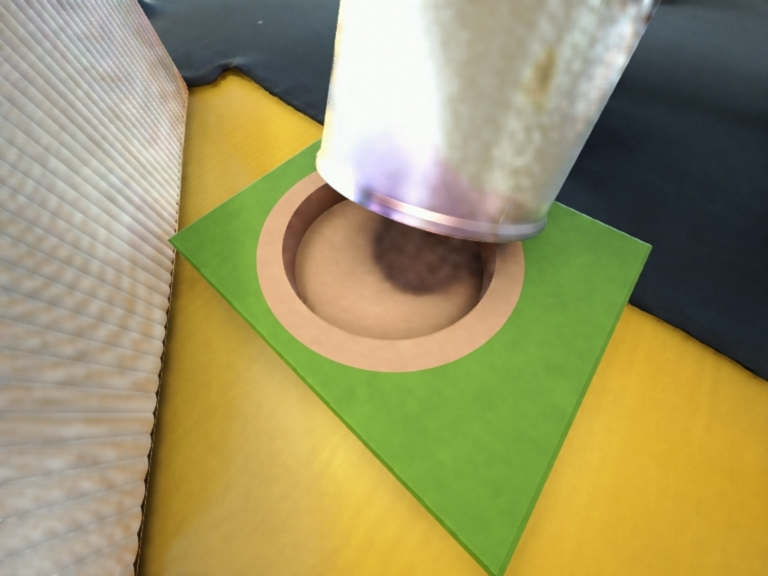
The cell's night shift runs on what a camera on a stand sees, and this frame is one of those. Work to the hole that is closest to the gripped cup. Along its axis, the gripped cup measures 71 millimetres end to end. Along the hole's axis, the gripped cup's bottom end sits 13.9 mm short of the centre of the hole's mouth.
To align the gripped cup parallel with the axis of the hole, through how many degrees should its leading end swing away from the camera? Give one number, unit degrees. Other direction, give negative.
24
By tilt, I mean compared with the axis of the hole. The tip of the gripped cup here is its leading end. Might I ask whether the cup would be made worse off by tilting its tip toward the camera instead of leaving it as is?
Yes
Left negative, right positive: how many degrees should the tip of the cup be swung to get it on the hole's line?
11°
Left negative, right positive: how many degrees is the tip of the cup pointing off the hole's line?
-11°
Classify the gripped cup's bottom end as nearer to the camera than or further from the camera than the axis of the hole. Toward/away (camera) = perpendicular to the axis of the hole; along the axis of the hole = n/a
further
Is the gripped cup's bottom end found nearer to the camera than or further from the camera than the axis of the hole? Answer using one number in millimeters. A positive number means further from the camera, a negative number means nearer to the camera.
9.2
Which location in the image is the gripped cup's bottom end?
(428, 184)
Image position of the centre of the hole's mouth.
(386, 237)
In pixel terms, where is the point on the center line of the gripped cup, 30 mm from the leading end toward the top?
(471, 47)
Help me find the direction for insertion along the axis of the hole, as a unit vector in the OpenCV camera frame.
[0.03, 0.46, 0.89]
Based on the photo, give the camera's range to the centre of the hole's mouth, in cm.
8.4 cm
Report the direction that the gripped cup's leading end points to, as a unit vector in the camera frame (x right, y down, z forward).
[-0.20, 0.75, 0.63]
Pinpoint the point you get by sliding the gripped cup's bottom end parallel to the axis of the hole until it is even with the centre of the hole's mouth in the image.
(423, 217)
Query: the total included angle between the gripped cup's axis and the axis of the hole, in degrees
26 deg
